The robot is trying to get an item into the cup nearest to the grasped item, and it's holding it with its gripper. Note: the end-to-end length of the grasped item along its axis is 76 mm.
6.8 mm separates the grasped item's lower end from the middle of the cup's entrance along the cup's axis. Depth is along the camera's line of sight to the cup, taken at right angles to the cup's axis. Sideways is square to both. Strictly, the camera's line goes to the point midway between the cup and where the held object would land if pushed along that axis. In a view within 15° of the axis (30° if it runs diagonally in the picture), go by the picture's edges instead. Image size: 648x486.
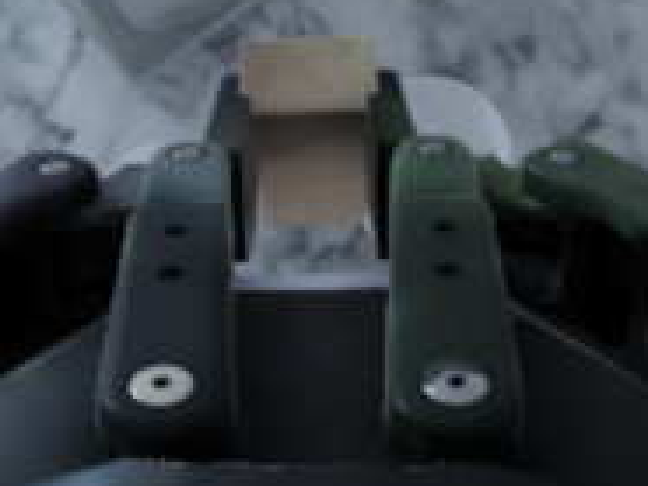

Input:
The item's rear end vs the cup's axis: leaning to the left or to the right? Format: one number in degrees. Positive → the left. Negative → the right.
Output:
-10
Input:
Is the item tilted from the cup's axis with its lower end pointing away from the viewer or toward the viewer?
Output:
Away
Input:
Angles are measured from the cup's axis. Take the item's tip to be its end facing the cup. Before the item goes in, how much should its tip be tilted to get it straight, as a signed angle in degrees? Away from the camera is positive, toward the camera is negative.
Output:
-8°
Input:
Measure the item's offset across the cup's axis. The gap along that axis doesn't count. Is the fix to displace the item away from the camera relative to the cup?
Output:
Yes
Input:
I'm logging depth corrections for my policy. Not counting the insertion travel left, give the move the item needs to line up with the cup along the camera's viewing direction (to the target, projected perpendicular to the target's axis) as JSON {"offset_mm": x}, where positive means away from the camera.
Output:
{"offset_mm": 1.6}
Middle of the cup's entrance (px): (422, 153)
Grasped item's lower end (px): (316, 198)
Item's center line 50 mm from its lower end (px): (311, 127)
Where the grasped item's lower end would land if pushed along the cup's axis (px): (322, 207)
